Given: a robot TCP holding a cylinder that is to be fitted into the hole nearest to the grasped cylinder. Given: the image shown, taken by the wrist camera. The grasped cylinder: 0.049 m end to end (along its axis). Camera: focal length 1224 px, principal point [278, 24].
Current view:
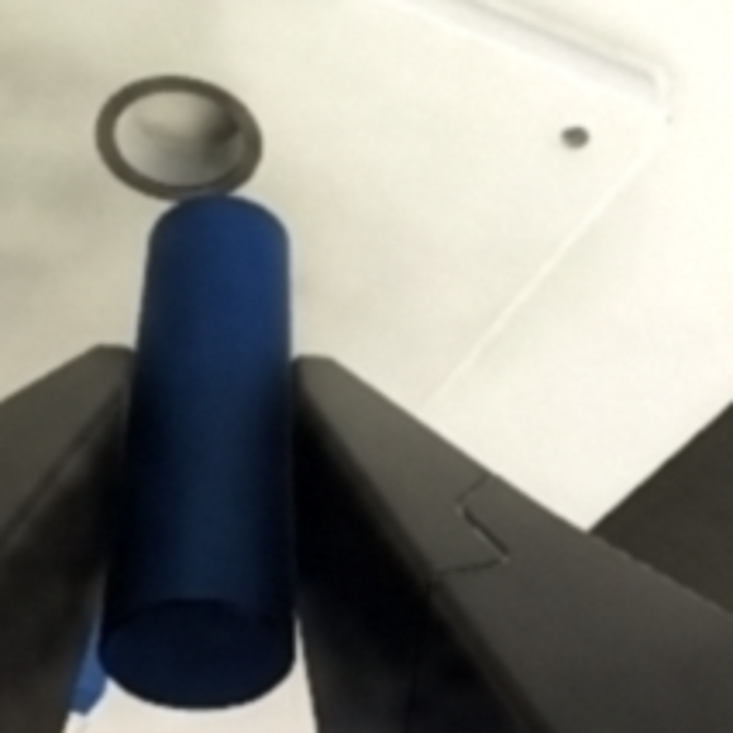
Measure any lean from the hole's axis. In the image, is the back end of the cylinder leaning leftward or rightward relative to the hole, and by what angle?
Rightward, 3°
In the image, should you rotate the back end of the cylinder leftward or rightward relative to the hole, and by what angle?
Leftward, 3°
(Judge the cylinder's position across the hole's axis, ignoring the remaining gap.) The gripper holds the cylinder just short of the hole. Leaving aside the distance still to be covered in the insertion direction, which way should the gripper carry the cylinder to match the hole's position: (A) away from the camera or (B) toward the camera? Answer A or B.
A
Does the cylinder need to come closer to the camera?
No.
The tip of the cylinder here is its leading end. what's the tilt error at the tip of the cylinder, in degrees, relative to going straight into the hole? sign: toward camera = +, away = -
-3°
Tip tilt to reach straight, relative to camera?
3° toward the camera.
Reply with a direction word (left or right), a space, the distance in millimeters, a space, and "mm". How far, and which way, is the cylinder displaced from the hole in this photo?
right 7.0 mm
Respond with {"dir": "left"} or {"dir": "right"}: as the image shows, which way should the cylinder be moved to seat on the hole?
{"dir": "left"}
